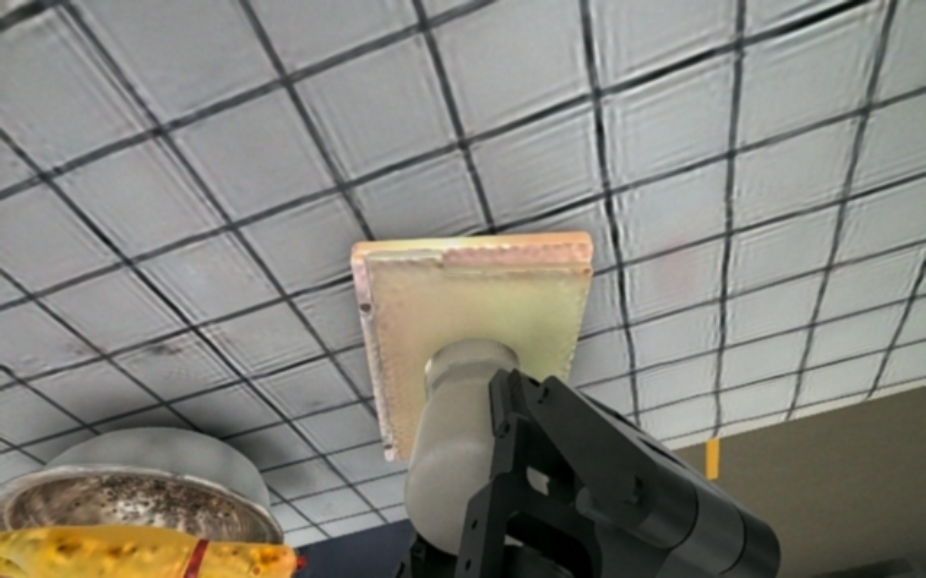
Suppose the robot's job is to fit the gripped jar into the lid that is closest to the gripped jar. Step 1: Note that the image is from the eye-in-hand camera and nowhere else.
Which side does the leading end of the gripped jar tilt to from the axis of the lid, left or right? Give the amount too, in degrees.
Right, 4°
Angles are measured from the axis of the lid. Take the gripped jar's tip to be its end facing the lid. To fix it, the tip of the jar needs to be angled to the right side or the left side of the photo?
It needs to be angled to the left side.
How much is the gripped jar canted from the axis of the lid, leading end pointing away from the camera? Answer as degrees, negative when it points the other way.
+22
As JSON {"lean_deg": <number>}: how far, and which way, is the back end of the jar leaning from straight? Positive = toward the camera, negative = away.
{"lean_deg": 22}
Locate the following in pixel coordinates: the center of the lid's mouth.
(475, 393)
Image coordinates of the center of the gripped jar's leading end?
(477, 412)
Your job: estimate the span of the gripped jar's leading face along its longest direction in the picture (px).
94 px
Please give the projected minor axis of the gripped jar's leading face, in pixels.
83 px
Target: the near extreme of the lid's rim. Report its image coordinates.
(471, 361)
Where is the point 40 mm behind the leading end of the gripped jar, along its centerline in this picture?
(475, 475)
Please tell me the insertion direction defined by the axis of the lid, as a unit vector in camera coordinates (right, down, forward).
[-0.08, -0.61, 0.79]
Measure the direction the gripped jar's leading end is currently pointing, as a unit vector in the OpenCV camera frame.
[0.04, -0.28, 0.96]
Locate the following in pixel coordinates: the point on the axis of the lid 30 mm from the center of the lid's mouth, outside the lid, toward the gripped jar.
(482, 452)
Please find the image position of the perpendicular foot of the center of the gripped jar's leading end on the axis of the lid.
(477, 412)
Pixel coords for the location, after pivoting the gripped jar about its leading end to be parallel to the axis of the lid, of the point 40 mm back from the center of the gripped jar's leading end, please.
(487, 503)
